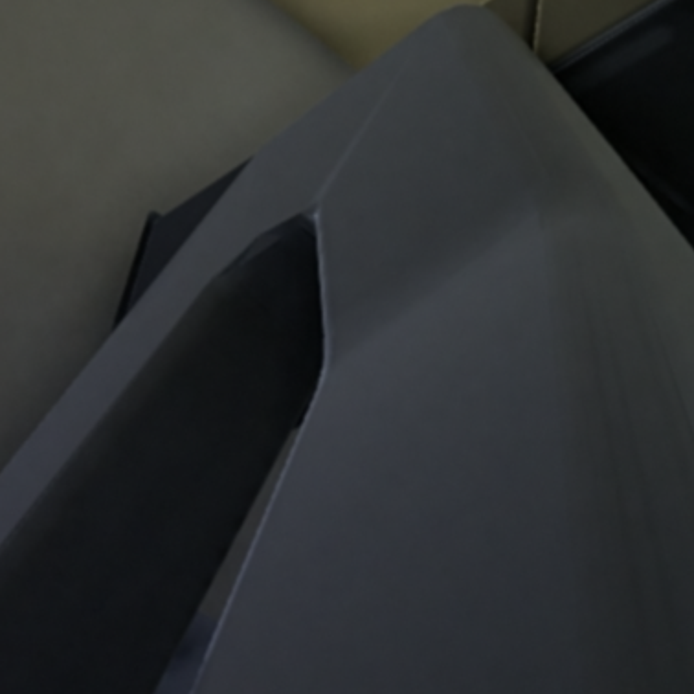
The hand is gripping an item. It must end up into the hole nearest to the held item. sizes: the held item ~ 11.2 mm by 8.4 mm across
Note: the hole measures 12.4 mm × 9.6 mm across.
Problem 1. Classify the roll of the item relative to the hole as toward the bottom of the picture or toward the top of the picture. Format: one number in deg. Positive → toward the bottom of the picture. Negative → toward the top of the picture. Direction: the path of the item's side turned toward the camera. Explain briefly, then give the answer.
Across its leading end, its midline runs from [134, 276] to [285, 383]
Matched to the hole, that would run from [134, 275] to [285, 384]
So it's rolled about 0°
Final answer: 0

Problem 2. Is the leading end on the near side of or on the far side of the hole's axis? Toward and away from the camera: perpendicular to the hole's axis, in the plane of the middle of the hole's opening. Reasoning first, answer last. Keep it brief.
Leading end at [211, 331], hole at [212, 328]
Gap along the axis ≈ 2.3 mm
Pushed straight in, it lands at [185, 346]
Its miss has a component of 32.5 px to the near side
Scale that way ≈ 12.24 px/mm
Offset = 32.5 / 12.24 = 2.7 mm
Final answer: near side

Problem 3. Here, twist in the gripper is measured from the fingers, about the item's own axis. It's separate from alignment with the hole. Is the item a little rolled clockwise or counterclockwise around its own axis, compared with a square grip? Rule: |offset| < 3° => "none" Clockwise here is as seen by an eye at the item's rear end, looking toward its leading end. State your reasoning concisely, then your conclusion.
Across its leading end, its midline runs from [134, 276] to [285, 383]
Square in the fingers, that would run from [136, 269] to [284, 390]
So it's rolled about 5° counterclockwise
Final answer: counterclockwise

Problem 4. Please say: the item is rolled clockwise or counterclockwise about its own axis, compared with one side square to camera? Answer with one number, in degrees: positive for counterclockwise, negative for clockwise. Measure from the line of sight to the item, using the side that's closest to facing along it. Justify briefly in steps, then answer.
Across its leading end, its midline runs from [134, 276] to [285, 383]
Square to the camera, that would run from [160, 242] to [262, 421]
So it's rolled about 34° counterclockwise
Final answer: 34
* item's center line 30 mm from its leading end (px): [633, 81]
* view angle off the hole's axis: 47°
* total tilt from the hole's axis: 0°
